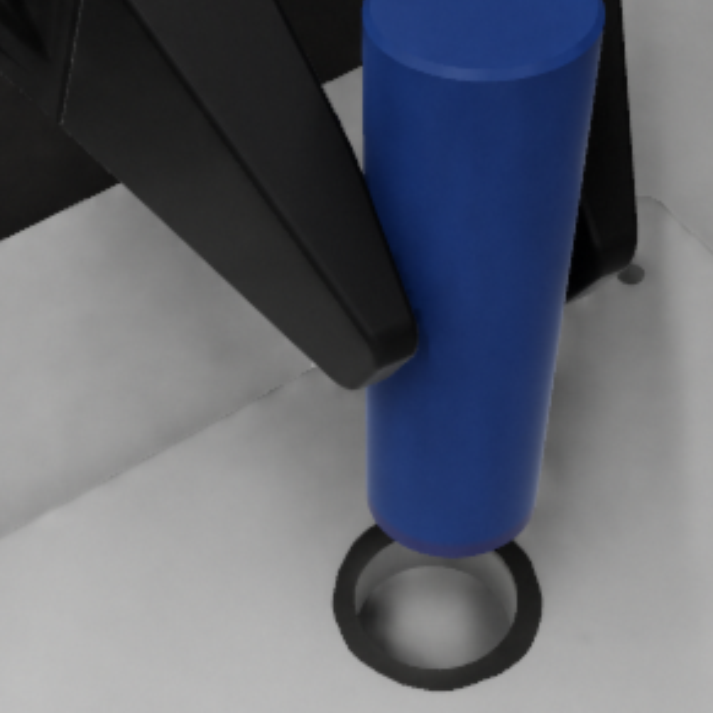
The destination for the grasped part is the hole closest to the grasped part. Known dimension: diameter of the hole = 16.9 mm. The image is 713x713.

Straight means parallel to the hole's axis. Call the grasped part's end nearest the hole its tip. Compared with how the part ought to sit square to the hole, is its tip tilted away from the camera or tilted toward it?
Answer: Toward it
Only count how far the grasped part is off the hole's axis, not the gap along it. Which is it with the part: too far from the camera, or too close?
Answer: Too far from the camera, 1.7 mm.
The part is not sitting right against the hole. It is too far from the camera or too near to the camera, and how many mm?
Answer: Too far from the camera, by 1.7 mm.
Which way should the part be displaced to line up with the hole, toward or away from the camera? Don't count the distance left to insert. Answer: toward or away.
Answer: toward
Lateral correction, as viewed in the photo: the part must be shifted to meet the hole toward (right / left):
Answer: Left
